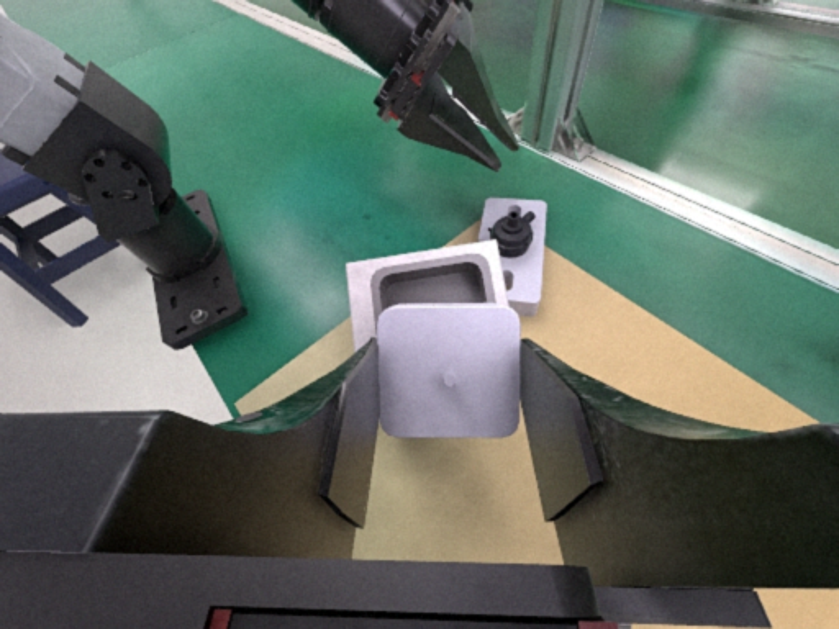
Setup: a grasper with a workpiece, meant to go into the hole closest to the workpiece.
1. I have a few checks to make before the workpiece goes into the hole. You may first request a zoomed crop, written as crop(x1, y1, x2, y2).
crop(310, 200, 640, 530)
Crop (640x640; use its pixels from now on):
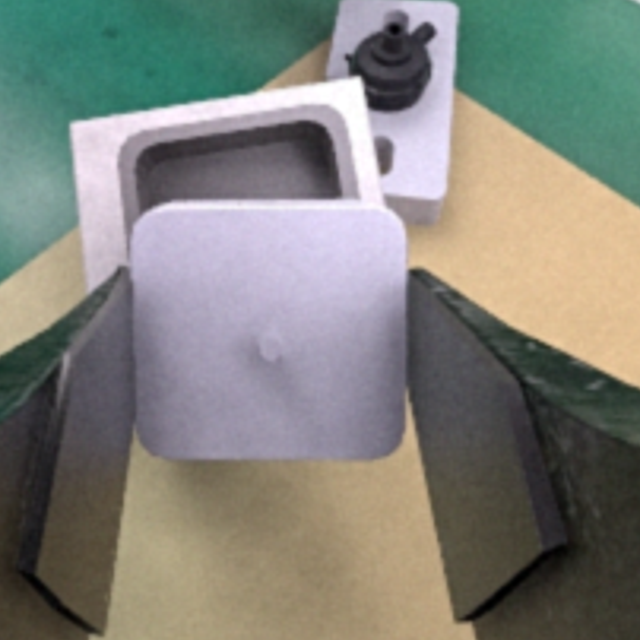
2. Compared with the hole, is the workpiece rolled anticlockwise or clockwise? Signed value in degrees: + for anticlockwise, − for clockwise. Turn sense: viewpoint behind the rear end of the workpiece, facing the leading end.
-8
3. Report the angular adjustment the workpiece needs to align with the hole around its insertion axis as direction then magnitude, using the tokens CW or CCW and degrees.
CCW 8
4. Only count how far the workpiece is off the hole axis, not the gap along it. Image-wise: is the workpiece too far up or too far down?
Too far down
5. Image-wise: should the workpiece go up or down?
Up
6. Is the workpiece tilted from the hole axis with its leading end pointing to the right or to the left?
Left
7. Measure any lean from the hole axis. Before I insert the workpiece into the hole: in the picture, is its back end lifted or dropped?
Dropped
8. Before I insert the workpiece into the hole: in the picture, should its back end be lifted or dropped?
Lifted
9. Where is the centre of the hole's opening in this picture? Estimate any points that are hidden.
[242, 223]
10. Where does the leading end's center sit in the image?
[264, 312]
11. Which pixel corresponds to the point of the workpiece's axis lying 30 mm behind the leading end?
[270, 347]
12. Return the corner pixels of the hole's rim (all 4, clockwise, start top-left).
[131, 147], [328, 115], [362, 305], [153, 334]
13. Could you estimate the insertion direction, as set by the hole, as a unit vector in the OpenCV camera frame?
[0.09, 0.17, 0.98]
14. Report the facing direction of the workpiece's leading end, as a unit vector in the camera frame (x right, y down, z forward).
[0.04, -0.08, 1.00]
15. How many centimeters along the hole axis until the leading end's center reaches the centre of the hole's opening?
Unclear when looking along the axis: about 0.90 to 2.90 cm. A side view would settle it.
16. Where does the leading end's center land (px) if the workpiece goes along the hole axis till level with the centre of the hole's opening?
[266, 316]
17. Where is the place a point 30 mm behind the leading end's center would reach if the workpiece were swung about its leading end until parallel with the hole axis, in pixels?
[262, 306]
